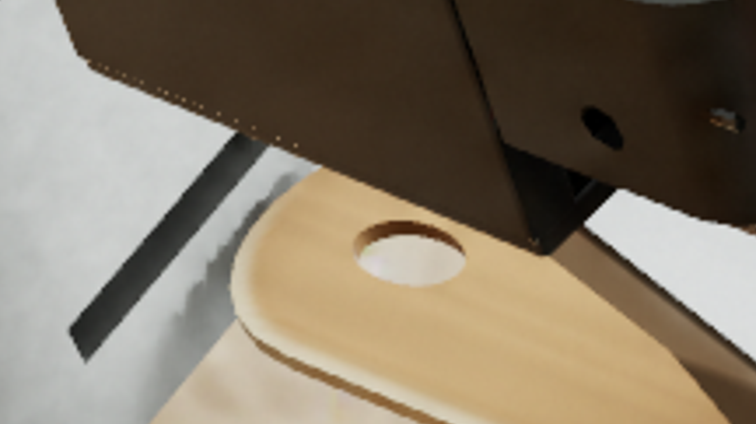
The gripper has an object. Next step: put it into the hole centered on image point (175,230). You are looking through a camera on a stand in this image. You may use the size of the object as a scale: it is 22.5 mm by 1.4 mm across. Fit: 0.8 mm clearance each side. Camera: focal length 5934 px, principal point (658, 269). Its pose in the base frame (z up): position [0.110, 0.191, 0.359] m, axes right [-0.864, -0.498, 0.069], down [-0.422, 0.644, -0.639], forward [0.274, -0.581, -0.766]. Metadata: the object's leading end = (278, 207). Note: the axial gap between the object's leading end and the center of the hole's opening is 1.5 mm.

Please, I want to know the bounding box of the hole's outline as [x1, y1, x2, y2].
[66, 99, 280, 364]

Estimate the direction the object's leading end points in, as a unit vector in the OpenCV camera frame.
[-0.72, -0.28, 0.63]

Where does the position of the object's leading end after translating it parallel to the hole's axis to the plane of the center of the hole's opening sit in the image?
(261, 206)

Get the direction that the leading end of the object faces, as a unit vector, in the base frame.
[0.92, -0.18, -0.36]

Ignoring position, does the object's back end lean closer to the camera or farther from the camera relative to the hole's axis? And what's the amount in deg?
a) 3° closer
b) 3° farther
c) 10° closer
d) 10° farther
a

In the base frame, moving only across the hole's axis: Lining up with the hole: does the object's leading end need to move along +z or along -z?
+z

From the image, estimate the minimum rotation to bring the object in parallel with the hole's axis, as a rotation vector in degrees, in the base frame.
[5, 7, 9]

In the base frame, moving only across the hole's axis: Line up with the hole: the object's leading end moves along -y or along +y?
+y

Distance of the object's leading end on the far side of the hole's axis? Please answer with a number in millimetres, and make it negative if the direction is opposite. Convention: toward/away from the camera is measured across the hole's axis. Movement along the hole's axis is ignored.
8.6

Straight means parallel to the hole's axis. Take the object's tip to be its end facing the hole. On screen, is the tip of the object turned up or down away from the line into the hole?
up

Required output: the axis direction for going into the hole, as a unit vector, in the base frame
[0.88, 0.00, -0.47]

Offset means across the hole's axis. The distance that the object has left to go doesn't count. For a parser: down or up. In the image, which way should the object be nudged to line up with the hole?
down
